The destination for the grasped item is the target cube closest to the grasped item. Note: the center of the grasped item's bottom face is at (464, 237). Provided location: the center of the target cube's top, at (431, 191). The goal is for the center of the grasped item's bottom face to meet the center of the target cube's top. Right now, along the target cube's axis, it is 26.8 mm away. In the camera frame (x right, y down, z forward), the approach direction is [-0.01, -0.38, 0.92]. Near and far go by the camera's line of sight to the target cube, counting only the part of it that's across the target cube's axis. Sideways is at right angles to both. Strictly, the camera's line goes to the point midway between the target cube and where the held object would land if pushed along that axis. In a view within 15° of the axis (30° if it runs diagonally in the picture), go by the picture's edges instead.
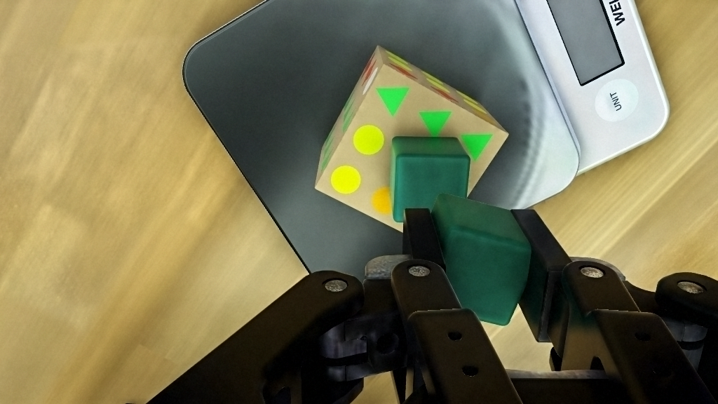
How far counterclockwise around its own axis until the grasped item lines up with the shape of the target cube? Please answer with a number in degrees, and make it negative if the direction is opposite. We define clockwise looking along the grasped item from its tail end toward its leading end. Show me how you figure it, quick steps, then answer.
Across its leading end, its midline runs from (424, 227) to (503, 247)
Matched to the target cube, that would run from (422, 236) to (506, 238)
So it's rolled about 14° clockwise
Answer: 14

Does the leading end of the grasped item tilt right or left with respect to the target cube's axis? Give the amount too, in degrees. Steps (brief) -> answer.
Leading end at (464, 237)
20 mm back along its center line: (476, 269)
If it were straight, that would be at (477, 269)
The difference has a component of 1.1 px left
At about 3.7 px/mm, that's 1.1 / 3.7 = 0.3 mm
Its tail end leans asin(0.3 / 20) = 1° that way, so its leading end points right
Answer: Right, 1°

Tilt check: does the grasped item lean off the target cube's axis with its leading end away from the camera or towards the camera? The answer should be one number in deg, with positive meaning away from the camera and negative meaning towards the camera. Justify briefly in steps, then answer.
Leading end at (464, 237)
20 mm back along its center line: (476, 269)
If it were straight, that would be at (477, 269)
The difference has a component of 0.1 px away from the camera
At about 3.17 px/mm, that's 0.1 / 3.17 = 0.0 mm
Its tail end leans asin(0.0 / 20) = 0° that way
Answer: 0

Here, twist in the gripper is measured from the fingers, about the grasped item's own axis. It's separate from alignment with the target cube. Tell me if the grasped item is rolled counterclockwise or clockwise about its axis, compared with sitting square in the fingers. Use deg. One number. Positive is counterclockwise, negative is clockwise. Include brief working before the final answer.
Across its leading end, its midline runs from (424, 227) to (503, 247)
Square in the fingers, that would run from (422, 236) to (506, 237)
So it's rolled about 15° clockwise
Answer: -15

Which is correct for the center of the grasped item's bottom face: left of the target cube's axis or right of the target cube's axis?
Right

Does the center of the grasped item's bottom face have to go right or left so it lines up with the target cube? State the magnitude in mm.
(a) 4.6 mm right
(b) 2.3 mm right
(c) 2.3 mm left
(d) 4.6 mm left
d

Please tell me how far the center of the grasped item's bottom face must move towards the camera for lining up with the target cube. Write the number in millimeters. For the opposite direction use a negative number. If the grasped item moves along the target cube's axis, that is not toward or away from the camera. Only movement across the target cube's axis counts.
7.0

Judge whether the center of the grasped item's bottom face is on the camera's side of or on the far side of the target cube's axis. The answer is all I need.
Far side

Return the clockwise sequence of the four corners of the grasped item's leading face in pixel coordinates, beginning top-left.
(438, 189), (519, 210), (489, 281), (412, 262)

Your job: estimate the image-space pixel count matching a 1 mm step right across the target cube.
2.9

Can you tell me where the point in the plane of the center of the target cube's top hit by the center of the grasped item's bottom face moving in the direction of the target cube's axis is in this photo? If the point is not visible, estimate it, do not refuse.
(450, 203)
